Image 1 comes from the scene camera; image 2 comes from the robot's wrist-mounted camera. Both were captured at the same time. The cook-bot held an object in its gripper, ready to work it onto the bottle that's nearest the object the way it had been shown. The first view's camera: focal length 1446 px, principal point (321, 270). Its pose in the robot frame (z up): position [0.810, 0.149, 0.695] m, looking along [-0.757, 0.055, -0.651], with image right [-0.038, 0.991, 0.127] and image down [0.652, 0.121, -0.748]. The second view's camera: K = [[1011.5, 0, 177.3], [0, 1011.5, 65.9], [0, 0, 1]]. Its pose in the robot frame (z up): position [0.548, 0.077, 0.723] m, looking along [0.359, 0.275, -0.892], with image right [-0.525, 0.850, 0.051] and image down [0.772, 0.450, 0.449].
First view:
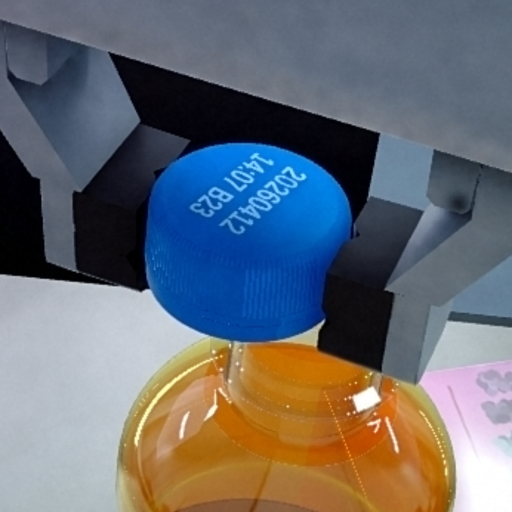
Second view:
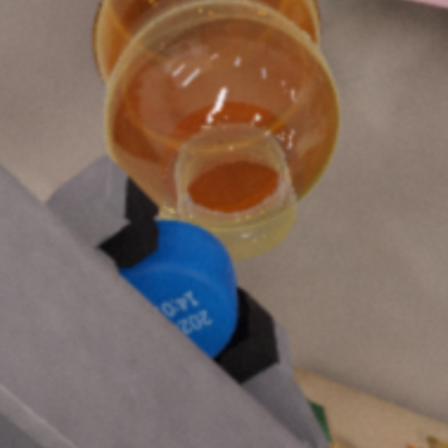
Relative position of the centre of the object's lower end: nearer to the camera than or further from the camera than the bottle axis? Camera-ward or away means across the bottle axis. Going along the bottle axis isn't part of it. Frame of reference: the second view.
further
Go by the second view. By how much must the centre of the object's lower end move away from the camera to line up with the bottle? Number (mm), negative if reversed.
-2.6
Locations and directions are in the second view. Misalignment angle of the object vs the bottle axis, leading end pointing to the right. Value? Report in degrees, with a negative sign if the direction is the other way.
+1.2
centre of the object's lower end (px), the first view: (245, 276)
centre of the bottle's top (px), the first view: (311, 332)
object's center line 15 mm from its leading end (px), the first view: (253, 193)
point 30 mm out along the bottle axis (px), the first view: (337, 183)
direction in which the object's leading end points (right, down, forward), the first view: [-0.11, 0.75, 0.66]
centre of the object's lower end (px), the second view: (165, 275)
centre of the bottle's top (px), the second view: (235, 196)
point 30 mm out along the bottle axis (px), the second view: (251, 284)
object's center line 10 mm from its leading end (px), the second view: (166, 307)
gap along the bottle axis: 21.0 mm
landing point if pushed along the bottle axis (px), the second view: (161, 215)
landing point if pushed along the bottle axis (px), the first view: (232, 379)
